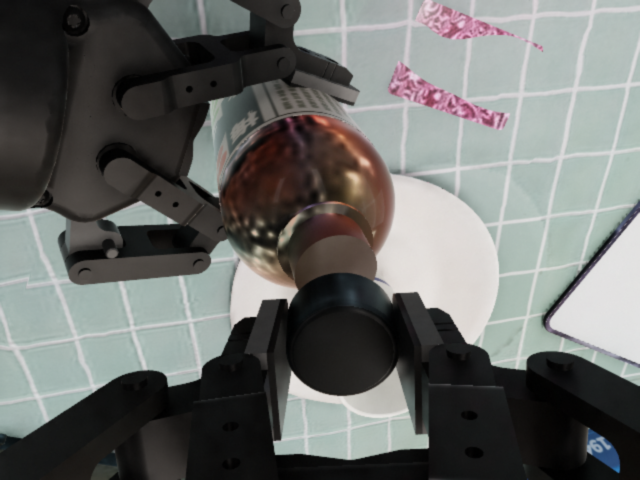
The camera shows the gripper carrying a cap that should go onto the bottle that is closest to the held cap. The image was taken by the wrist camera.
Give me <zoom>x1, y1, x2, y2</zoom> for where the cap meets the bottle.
<zoom>250, 190, 490, 430</zoom>
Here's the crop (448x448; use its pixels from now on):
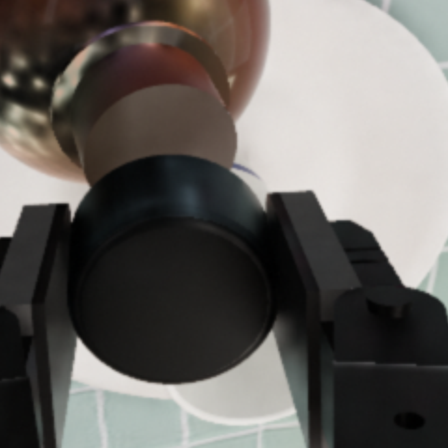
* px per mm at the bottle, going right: 6.3
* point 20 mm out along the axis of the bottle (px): (192, 230)
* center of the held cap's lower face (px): (169, 240)

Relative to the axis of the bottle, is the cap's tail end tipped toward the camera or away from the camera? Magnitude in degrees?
8 degrees toward

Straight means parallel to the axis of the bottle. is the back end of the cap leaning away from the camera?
no
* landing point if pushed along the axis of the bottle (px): (154, 202)
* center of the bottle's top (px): (161, 153)

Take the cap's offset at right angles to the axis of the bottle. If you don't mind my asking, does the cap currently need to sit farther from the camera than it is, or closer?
closer

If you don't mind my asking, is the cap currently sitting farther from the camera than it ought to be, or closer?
farther
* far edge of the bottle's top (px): (183, 211)
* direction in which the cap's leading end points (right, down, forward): [-0.01, -0.43, 0.90]
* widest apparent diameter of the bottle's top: 158 px
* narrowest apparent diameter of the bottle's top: 128 px
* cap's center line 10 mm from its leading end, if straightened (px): (185, 282)
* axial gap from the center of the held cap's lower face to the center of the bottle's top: 0.0101 m
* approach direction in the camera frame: [-0.20, -0.49, 0.85]
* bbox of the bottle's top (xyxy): [83, 83, 237, 218]
